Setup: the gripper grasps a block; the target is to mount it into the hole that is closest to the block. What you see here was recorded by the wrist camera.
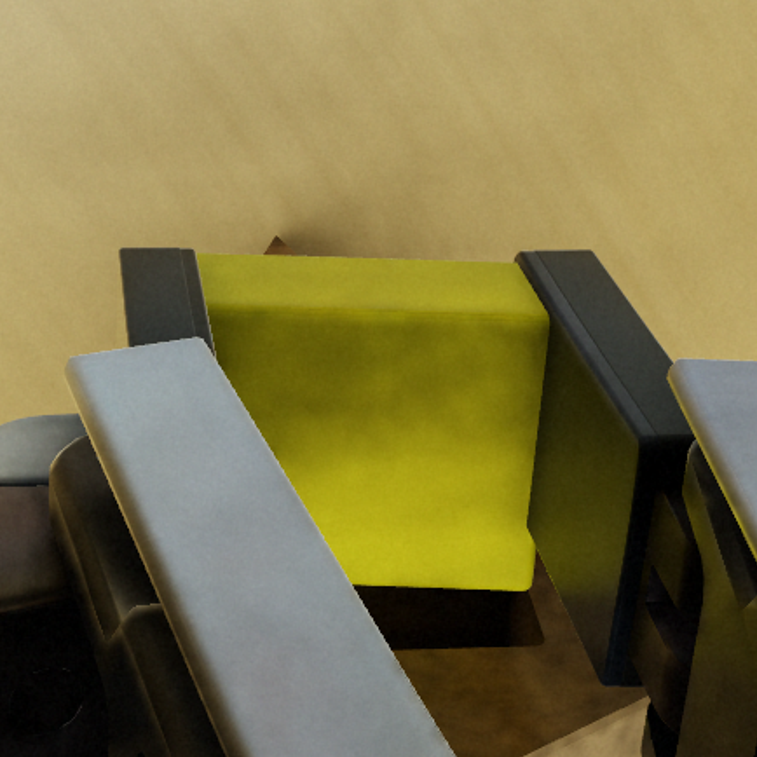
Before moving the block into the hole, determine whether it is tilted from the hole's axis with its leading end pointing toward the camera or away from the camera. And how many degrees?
5 deg toward
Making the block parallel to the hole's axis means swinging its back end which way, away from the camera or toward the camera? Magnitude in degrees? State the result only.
5 deg toward
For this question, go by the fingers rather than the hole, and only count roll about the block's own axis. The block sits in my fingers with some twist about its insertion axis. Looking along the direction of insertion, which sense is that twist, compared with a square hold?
Clockwise
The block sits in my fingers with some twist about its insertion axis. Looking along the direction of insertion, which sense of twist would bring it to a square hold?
Counterclockwise
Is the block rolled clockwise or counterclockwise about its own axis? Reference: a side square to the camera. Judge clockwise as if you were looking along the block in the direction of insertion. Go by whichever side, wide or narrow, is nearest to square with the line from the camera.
counterclockwise
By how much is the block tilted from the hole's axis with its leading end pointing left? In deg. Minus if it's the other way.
1
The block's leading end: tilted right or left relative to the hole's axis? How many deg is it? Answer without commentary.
1 deg left
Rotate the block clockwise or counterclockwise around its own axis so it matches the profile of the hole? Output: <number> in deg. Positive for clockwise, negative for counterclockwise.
-4
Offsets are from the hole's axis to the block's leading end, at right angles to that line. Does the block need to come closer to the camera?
Yes.
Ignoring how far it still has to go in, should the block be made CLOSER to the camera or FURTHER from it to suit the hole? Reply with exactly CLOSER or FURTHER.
CLOSER
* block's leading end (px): (347, 551)
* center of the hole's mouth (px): (352, 603)
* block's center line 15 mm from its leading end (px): (358, 406)
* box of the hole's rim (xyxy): [170, 554, 547, 656]
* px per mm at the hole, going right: 10.8
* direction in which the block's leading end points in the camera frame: [-0.01, 0.91, 0.41]
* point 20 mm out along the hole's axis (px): (361, 421)
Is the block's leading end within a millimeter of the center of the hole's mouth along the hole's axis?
no
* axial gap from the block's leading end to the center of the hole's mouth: 5.4 mm
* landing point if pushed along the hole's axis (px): (345, 598)
